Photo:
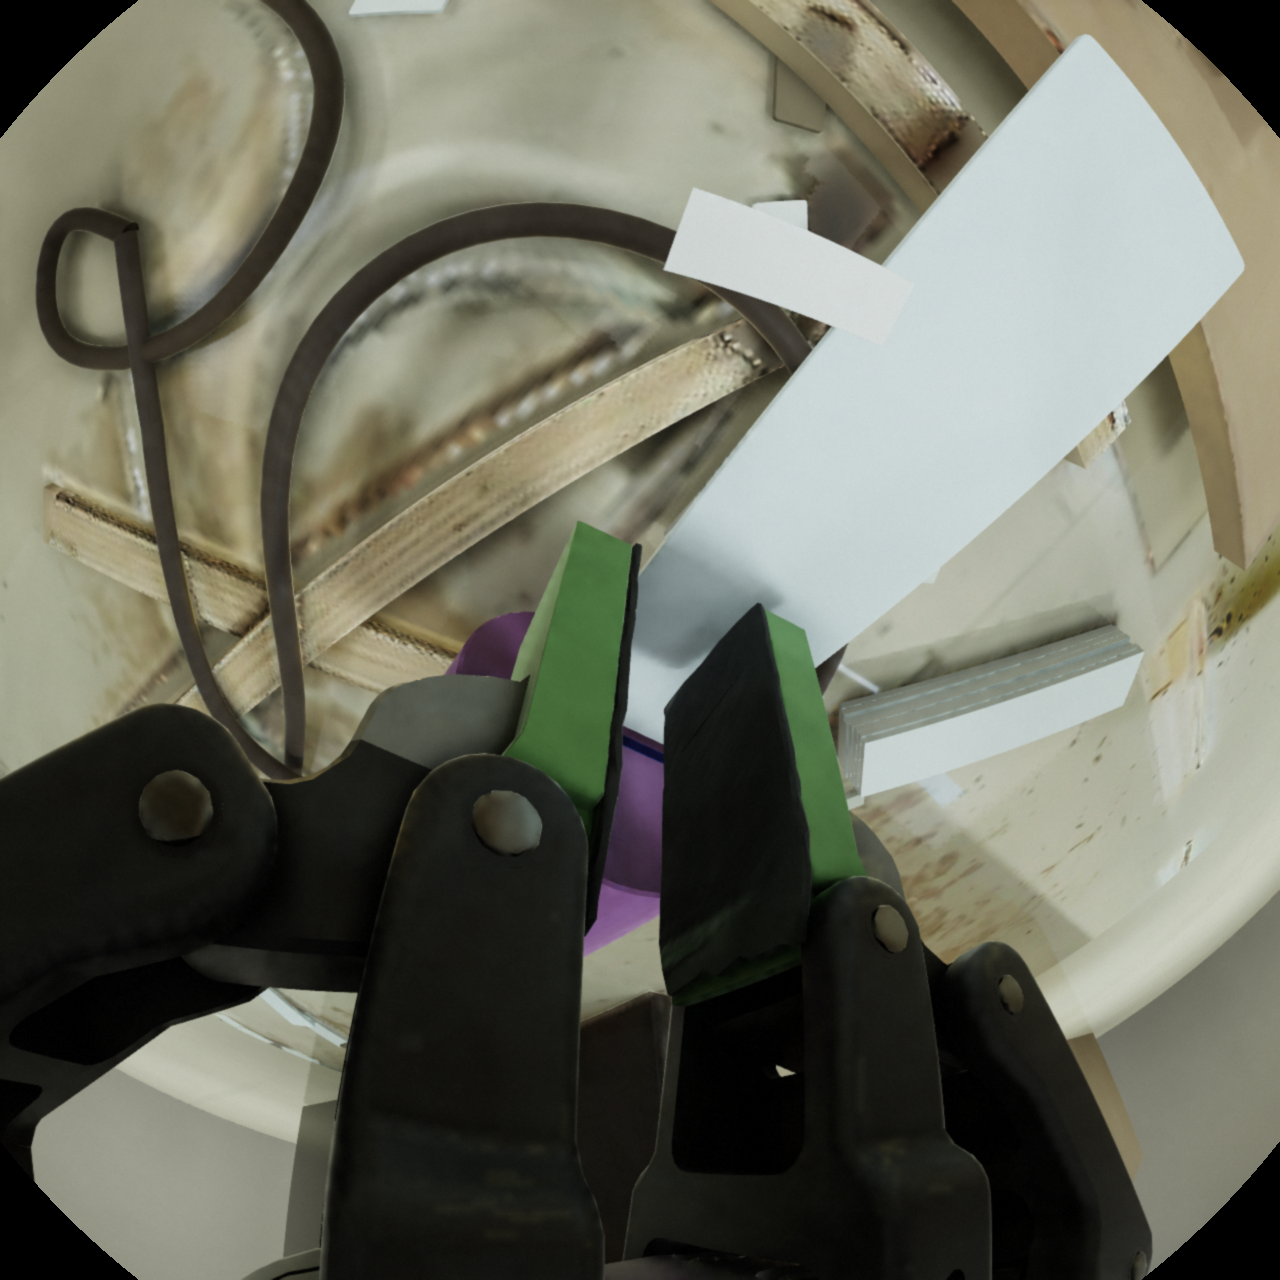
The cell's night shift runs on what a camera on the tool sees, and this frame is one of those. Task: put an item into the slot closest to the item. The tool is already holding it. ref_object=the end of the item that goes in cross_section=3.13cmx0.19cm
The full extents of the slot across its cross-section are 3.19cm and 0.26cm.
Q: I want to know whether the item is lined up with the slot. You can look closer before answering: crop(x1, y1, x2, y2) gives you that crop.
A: crop(410, 230, 1090, 910)
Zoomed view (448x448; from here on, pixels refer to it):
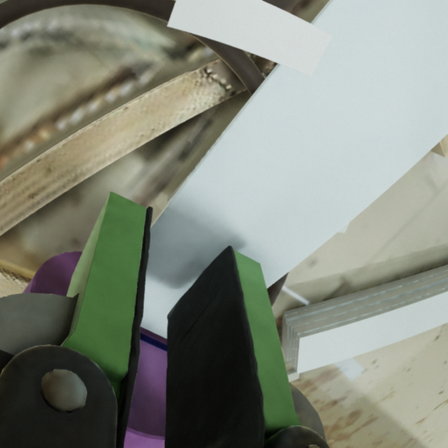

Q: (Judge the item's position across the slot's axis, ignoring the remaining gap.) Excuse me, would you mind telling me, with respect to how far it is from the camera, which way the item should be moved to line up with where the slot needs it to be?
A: Nearer the camera

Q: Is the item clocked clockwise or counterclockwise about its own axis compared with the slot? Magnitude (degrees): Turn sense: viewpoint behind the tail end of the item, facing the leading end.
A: Clockwise, 7°

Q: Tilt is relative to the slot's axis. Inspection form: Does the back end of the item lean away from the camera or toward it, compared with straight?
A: The back end leans 17° toward the camera.

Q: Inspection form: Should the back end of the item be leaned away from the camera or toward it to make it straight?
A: The back end should be leaned 17° away from the camera.
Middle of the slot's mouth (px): (135, 333)
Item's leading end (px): (142, 325)
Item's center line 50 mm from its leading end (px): (258, 208)
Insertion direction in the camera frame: [-0.62, 0.66, 0.42]
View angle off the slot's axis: 56°
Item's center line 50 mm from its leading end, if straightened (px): (270, 197)
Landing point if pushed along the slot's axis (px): (137, 330)
